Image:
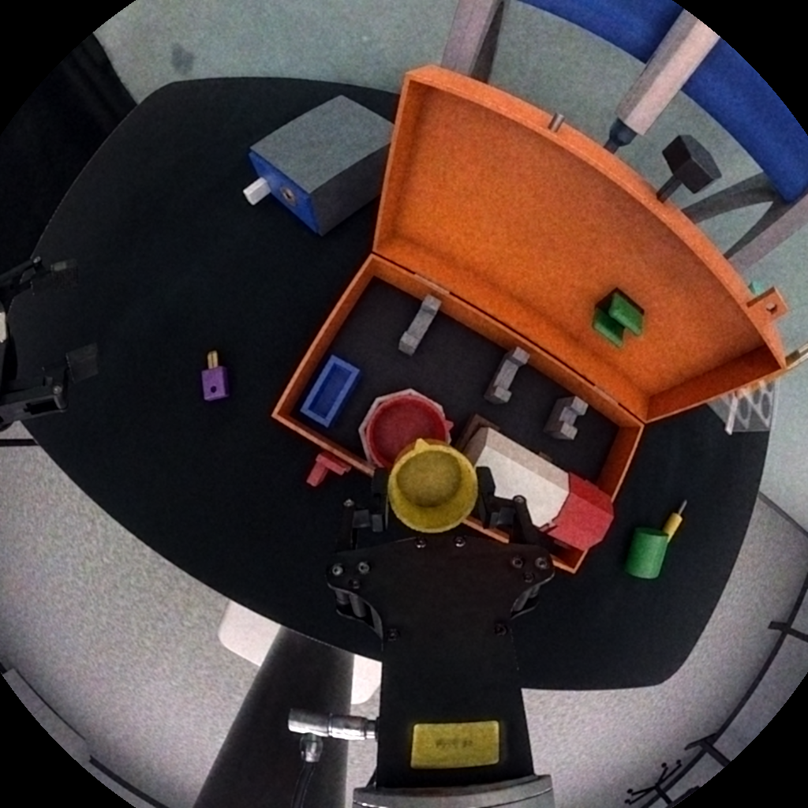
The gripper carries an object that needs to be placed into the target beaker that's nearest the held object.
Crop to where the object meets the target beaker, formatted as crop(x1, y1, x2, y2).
crop(320, 370, 560, 610)
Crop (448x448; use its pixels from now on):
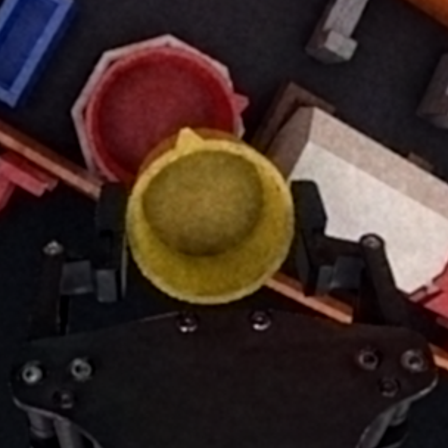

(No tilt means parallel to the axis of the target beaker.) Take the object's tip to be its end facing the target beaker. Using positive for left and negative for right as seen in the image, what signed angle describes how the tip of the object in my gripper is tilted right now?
-4°

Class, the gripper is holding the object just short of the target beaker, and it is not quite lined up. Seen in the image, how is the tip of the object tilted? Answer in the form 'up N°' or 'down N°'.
up 2°

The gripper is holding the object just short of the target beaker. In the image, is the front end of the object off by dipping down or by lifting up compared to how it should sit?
up

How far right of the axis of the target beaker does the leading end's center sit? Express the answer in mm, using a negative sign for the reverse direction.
+13

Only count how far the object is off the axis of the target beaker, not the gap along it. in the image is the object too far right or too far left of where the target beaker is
too far right

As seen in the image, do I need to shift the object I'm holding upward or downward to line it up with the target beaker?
upward

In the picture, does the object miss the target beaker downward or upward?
It misses downward in the picture.

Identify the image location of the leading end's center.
[202, 196]

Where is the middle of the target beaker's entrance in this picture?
[163, 123]

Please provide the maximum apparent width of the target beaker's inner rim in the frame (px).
142

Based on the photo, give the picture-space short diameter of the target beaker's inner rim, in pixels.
138

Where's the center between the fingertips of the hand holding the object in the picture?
[209, 213]

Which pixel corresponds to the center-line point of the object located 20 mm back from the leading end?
[206, 208]

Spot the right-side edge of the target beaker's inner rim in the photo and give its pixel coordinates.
[233, 123]

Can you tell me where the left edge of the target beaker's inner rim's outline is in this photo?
[91, 123]

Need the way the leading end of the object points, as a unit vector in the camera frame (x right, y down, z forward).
[0.02, 0.03, 1.00]

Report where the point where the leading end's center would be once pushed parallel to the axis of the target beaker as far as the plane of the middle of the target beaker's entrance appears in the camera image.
[199, 193]

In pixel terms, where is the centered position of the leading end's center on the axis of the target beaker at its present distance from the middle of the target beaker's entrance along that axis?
[164, 124]
